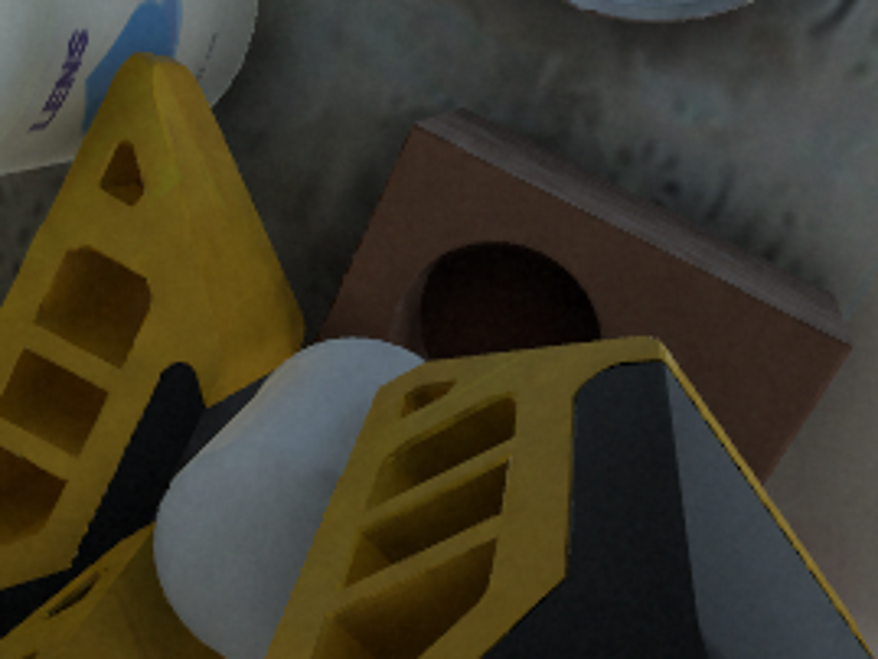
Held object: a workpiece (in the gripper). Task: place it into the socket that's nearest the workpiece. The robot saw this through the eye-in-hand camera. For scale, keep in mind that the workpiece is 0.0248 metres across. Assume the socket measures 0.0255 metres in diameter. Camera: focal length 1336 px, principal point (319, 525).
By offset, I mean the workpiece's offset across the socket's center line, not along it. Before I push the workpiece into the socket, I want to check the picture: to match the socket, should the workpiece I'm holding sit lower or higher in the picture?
higher
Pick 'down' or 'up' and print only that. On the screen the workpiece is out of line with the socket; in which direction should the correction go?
up
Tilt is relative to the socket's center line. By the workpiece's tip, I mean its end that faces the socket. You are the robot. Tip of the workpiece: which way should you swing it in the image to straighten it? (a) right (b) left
b
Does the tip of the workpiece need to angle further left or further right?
Further left
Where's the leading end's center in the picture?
(362, 456)
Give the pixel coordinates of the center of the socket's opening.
(493, 350)
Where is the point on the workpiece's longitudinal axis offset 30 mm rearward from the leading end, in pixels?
(261, 564)
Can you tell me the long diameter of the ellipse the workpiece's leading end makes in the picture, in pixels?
244 px
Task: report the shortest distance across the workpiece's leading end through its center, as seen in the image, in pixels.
223 px
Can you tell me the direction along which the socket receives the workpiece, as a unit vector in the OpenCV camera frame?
[0.27, -0.34, 0.90]
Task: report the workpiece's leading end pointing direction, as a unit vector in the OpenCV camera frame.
[0.30, -0.34, 0.89]
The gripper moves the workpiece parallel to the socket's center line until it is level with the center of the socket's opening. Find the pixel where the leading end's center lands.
(423, 383)
